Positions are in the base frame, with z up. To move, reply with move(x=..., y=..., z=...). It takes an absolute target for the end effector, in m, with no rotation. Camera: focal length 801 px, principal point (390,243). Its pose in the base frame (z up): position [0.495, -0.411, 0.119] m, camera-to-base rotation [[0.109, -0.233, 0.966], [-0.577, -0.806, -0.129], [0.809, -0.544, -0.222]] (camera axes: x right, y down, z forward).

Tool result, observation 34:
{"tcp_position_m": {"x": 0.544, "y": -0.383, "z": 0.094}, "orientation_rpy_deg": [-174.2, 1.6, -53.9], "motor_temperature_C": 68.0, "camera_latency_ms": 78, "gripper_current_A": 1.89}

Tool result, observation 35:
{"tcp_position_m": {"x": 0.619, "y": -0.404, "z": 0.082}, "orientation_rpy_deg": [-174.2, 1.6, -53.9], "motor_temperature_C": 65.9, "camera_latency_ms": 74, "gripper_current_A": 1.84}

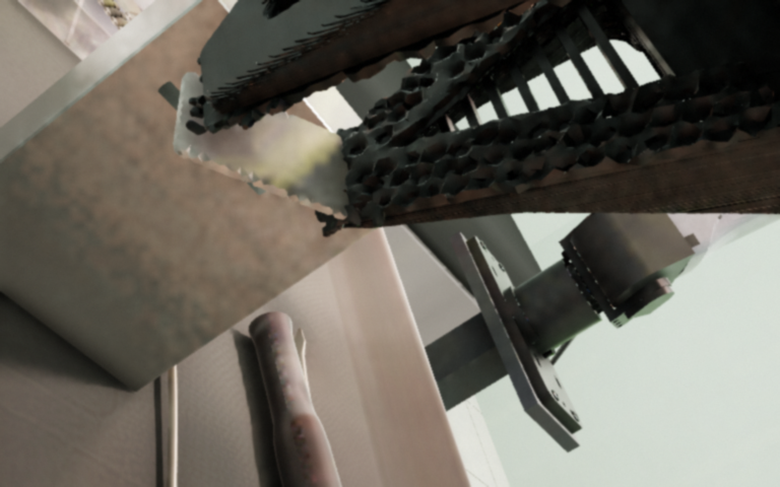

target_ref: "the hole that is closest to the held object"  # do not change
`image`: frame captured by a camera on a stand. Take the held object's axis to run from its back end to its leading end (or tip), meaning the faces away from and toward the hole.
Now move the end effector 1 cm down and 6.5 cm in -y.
move(x=0.619, y=-0.469, z=0.072)

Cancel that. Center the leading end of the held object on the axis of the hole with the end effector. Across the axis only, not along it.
move(x=0.623, y=-0.413, z=0.060)
